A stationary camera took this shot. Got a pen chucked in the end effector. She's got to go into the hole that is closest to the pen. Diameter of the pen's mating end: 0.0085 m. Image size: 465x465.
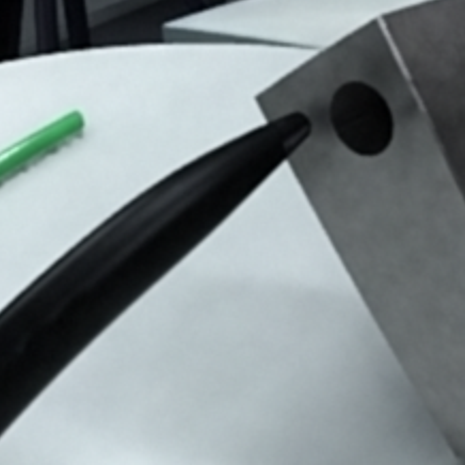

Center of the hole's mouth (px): x=360, y=119
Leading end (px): x=302, y=123
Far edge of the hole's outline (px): x=335, y=132
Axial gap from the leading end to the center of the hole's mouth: 1.5 mm
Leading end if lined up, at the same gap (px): x=353, y=123
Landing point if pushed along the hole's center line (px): x=310, y=119

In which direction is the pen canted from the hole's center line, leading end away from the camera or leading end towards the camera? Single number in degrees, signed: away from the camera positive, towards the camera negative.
-3

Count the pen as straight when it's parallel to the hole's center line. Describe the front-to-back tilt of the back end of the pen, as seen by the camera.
Leaning away from the camera

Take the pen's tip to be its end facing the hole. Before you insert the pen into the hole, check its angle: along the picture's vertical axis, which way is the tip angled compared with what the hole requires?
Up

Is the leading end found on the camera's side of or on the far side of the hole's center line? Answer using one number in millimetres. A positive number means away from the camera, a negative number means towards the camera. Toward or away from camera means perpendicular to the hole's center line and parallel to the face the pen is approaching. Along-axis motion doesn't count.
7.8

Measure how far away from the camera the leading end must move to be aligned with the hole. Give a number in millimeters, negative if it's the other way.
-7.8

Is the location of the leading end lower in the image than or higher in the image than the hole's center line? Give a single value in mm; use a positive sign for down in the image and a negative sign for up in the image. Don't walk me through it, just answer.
-2.9
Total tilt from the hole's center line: 6°
